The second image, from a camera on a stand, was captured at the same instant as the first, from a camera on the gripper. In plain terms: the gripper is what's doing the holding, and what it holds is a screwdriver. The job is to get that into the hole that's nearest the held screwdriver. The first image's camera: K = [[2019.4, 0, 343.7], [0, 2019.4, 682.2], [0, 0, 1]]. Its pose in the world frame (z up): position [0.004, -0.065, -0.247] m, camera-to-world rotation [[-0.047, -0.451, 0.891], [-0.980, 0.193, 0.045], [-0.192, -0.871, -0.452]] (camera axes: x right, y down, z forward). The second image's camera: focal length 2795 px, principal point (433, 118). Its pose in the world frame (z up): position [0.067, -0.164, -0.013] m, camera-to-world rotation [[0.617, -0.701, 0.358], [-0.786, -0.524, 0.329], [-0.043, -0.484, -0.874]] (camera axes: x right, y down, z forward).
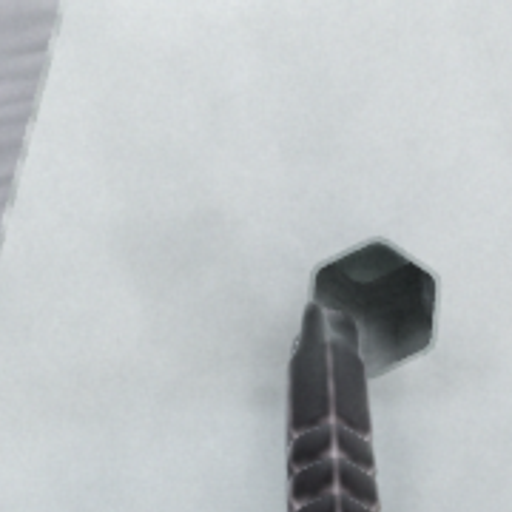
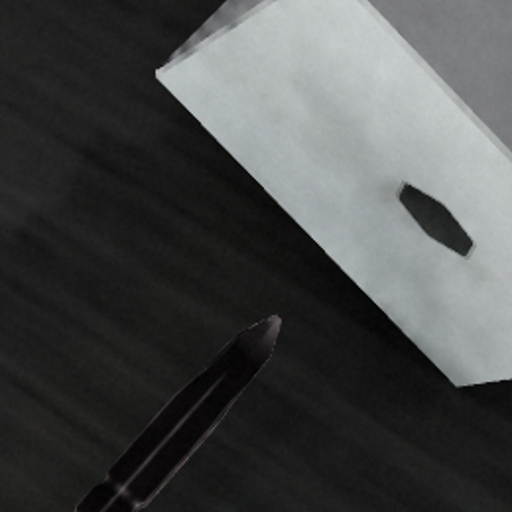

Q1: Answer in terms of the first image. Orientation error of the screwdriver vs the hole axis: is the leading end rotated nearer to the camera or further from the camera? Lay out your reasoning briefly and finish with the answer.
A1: Leading end at (321, 313)
20 mm back along its center line: (328, 422)
If it were straight, that would be at (322, 403)
The difference has a component of 20.0 px further from the camera
At about 14.43 px/mm, that's 20.0 / 14.43 = 1.4 mm
Its tail end leans asin(1.4 / 20) = 4° that way, so its leading end points nearer to the camera
Answer: nearer
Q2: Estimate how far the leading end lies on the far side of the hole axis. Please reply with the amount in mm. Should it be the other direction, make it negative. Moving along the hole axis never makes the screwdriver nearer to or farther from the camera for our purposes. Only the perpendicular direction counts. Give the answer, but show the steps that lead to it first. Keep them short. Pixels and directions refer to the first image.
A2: The first image: leading end at (321, 313), hole at (373, 308)
The second image: leading end at (278, 317), hole at (435, 220)
Let g be the gap along the axis, d the offset away from the first image's camera, and s the offset to the right in the first image
s ≈ -4.1 mm
In the first image it looks 0.0 mm out along the axis: 0.29 g + 0.96 d + 0.04 s = 0.0
In the second image it looks 19.5 mm out along the axis: 0.95 g + 0.31 d - 0.06 s = 19.5
Solving: g = 22.4 mm, d = -6.6 mm
Answer: -6.6
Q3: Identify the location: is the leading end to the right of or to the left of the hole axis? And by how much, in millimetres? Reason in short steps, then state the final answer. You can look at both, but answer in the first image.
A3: Leading end at (321, 313), hole at (373, 308)
Gap along the axis ≈ 22.6 mm
Pushed straight in, it lands at (321, 234)
Its miss has a component of 48.5 px to the left
Scale that way ≈ 11.74 px/mm
Offset = 48.5 / 11.74 = 4.1 mm
Answer: left, 4.1 mm
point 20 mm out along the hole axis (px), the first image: (379, 384)
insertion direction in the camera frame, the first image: [-0.01, -0.46, 0.89]
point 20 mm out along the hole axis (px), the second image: (320, 344)
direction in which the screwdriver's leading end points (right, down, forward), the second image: [0.64, -0.72, 0.28]
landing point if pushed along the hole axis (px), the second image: (411, 175)
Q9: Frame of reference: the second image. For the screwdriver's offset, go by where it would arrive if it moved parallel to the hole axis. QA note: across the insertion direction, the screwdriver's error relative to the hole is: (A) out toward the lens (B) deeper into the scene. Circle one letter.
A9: A
